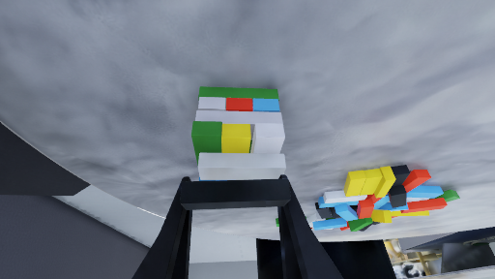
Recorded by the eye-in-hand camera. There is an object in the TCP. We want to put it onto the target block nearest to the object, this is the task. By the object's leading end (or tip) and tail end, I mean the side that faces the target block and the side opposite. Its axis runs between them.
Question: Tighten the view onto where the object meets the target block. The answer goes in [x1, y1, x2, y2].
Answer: [170, 90, 320, 240]
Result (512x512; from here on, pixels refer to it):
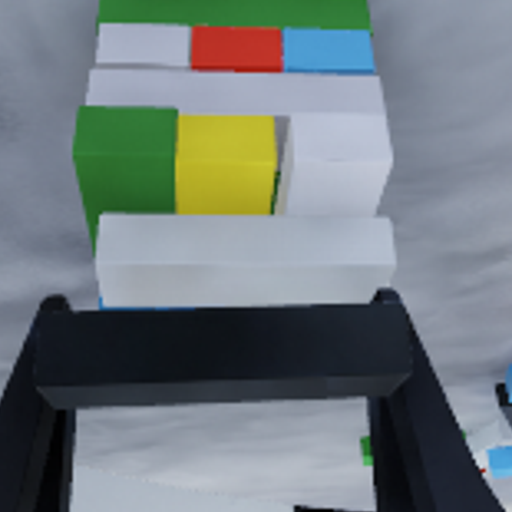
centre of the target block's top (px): (225, 189)
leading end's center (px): (224, 322)
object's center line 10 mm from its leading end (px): (226, 391)
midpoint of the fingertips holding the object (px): (222, 302)
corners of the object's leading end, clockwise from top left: (38, 310), (405, 300), (382, 332), (58, 343)
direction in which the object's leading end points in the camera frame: [-0.05, -0.88, 0.47]
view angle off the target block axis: 56°
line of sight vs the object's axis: 73°
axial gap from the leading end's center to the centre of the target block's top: 23.7 mm
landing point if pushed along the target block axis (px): (223, 190)

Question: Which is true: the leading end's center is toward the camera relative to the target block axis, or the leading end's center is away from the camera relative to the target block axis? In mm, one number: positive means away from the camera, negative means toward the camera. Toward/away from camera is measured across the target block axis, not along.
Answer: 0.2

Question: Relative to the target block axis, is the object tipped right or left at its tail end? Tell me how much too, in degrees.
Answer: right, 1°

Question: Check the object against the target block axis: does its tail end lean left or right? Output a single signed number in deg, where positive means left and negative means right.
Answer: -1

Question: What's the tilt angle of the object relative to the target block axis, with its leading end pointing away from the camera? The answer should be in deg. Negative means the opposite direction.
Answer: -8

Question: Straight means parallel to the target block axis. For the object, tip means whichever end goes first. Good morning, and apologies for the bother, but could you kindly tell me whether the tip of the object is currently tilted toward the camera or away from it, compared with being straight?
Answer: Toward
